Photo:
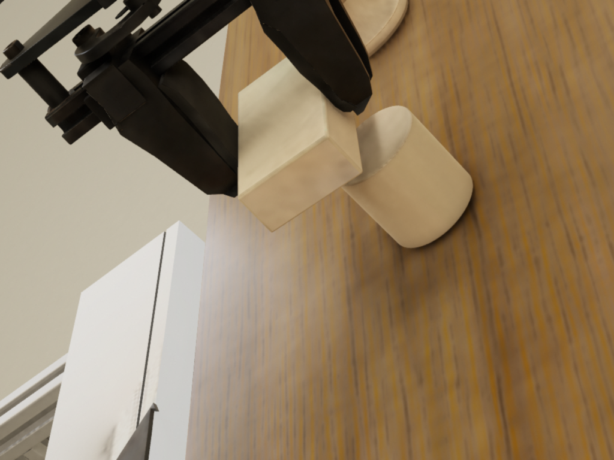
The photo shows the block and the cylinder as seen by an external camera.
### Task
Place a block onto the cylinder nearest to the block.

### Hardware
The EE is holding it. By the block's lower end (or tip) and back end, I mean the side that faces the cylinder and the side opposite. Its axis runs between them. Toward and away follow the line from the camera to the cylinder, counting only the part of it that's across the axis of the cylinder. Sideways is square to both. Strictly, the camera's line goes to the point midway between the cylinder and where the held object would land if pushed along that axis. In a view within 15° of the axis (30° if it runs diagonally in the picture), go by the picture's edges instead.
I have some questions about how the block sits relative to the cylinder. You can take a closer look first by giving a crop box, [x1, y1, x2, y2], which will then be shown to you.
[220, 30, 490, 300]
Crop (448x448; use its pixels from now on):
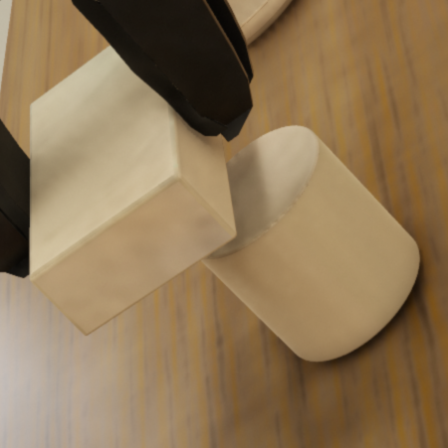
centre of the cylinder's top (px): [250, 190]
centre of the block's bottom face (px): [152, 193]
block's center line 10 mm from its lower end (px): [114, 153]
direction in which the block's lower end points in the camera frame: [0.62, 0.64, 0.45]
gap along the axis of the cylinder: 14.2 mm
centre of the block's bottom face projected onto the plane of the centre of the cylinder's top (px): [206, 246]
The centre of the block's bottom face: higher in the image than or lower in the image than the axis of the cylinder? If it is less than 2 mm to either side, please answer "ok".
lower
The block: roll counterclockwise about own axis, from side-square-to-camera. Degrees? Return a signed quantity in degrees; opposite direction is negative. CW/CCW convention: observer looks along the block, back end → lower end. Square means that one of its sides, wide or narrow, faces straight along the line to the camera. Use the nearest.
-17
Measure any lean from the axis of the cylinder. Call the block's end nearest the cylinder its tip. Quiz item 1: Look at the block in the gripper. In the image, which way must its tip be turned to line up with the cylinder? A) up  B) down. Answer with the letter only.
A
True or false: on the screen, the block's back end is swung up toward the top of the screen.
True
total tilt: 3°
